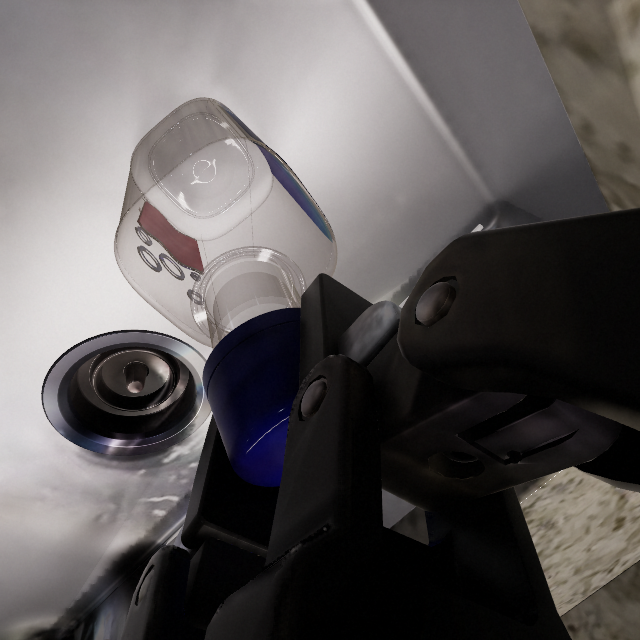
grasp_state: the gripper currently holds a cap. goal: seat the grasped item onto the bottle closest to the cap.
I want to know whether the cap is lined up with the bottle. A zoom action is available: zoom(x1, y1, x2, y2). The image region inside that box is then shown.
zoom(140, 240, 400, 500)
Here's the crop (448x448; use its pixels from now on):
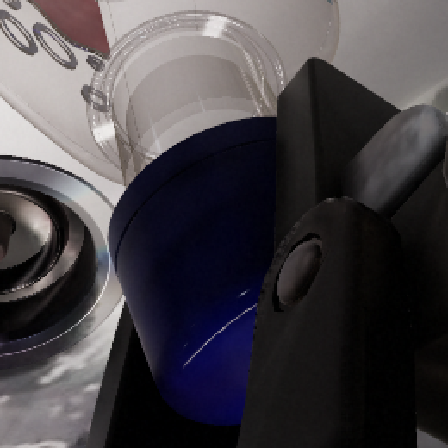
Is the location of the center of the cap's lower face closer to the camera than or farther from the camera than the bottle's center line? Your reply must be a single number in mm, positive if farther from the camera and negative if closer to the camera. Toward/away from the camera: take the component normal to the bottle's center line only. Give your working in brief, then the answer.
Leading end at [230, 209], bottle at [217, 177]
Gap along the axis ≈ 10.7 mm
Pushed straight on, it lands at [213, 164]
Its miss has a component of 13.6 px closer to the camera
Scale that way ≈ 5.86 px/mm
Offset = 13.6 / 5.86 = 2.3 mm
Answer: -2.3
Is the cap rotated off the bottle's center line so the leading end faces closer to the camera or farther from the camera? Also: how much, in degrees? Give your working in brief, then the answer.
If it were straight, the cap would be seen about 39° from end-on
It's seen about 53° from end-on
Its tail end leans 53 - 39 = 14° farther from the camera, so its leading end points closer to the camera
Answer: 14 degrees closer
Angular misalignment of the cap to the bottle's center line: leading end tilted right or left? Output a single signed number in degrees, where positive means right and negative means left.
-5
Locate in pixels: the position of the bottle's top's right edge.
[302, 146]
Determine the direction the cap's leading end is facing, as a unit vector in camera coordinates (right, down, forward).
[-0.42, -0.65, 0.63]
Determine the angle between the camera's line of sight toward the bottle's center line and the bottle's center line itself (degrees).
36
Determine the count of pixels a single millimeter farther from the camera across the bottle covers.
5.8
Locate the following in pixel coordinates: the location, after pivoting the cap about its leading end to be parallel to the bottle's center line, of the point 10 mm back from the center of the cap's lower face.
[248, 260]
